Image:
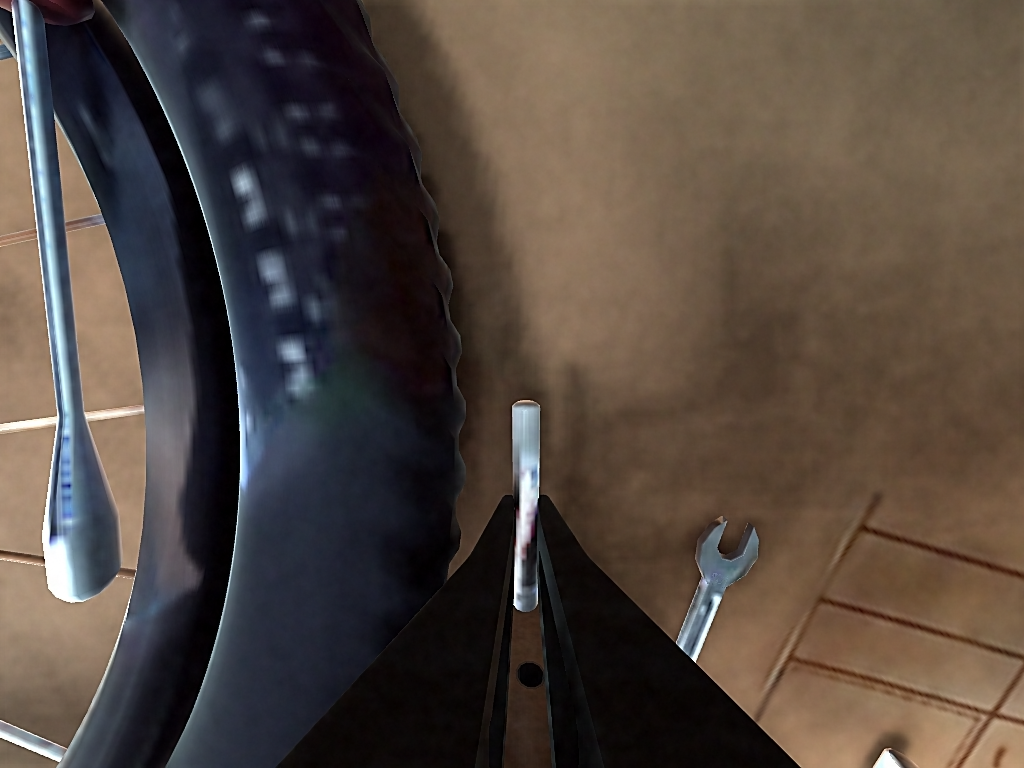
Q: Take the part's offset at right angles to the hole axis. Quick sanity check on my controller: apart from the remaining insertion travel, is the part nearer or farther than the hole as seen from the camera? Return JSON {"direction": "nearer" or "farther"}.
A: {"direction": "farther"}
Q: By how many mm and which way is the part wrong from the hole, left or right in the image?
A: 3.4 mm left
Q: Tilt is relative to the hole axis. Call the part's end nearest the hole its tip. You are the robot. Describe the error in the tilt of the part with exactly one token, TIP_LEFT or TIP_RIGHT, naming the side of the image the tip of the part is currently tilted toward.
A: TIP_RIGHT
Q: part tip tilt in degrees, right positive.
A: 4
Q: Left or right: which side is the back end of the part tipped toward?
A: Left
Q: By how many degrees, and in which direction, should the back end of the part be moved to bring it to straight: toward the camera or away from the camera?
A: 4°, away from the camera
